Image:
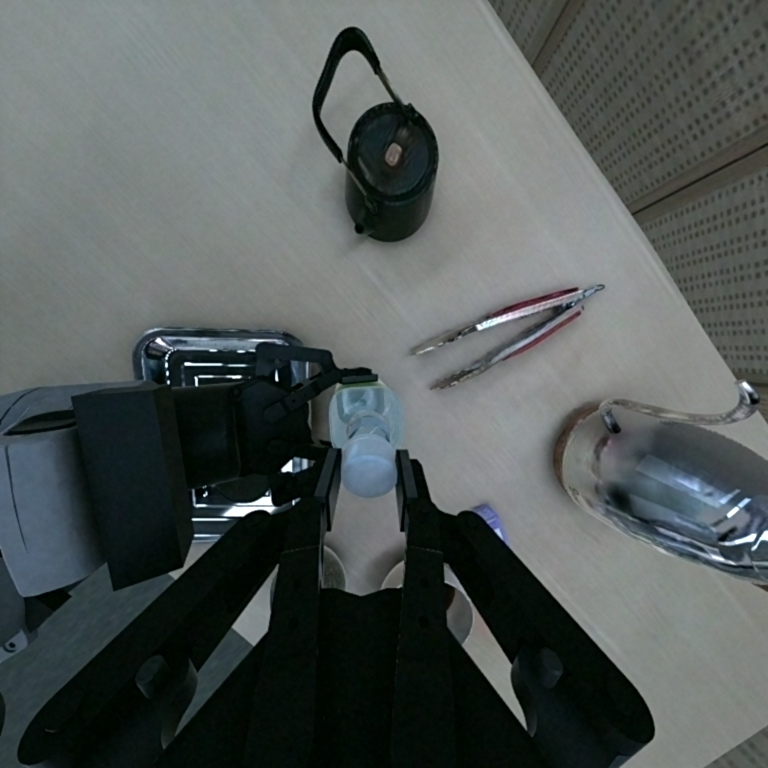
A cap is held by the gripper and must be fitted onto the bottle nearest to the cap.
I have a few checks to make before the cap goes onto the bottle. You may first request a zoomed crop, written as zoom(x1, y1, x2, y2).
zoom(320, 390, 420, 490)
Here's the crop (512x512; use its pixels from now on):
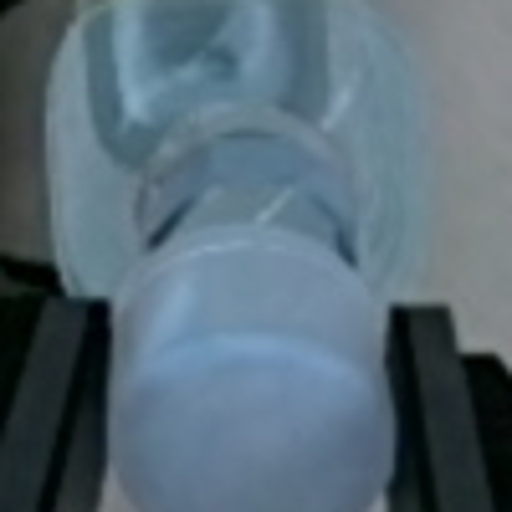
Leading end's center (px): x=244, y=329
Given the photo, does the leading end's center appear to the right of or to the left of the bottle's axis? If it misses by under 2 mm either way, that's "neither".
neither
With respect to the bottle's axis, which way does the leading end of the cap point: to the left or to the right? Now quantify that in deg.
Right, 0.7 degrees
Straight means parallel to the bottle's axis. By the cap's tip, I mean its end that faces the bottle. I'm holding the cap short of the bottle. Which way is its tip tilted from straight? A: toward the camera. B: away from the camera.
A
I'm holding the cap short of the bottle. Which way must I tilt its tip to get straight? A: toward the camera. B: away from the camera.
B
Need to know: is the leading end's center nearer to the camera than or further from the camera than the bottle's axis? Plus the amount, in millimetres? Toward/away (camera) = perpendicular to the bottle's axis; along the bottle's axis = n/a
Further, 4.7 mm
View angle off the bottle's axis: 22.0 degrees
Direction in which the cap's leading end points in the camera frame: [-0.02, -0.43, 0.90]
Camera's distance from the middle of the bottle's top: 16.0 cm
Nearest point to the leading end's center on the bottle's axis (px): x=252, y=292
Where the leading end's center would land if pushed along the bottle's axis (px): x=245, y=309
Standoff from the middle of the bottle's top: 5.7 mm
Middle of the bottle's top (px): x=253, y=274
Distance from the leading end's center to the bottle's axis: 4.8 mm
